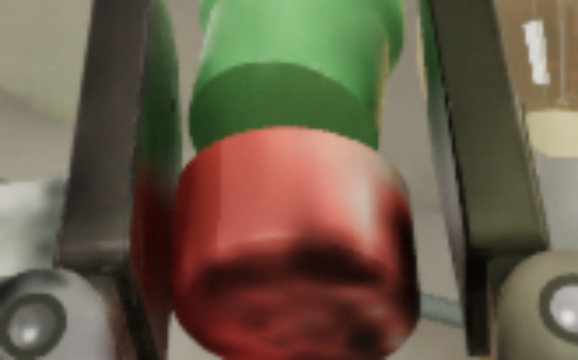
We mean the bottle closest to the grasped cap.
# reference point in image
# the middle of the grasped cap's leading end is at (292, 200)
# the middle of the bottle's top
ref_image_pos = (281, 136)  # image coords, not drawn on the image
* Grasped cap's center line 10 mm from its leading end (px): (291, 288)
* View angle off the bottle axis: 44 degrees
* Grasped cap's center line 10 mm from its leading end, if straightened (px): (281, 277)
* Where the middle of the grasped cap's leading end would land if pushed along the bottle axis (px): (300, 141)
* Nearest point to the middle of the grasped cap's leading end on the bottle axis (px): (271, 194)
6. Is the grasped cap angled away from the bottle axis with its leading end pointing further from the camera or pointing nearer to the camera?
Nearer
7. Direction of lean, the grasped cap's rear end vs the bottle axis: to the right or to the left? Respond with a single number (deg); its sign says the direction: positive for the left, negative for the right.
-7
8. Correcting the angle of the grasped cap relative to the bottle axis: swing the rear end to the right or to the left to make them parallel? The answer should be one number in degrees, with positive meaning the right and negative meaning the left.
-7
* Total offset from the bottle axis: 2.3 mm
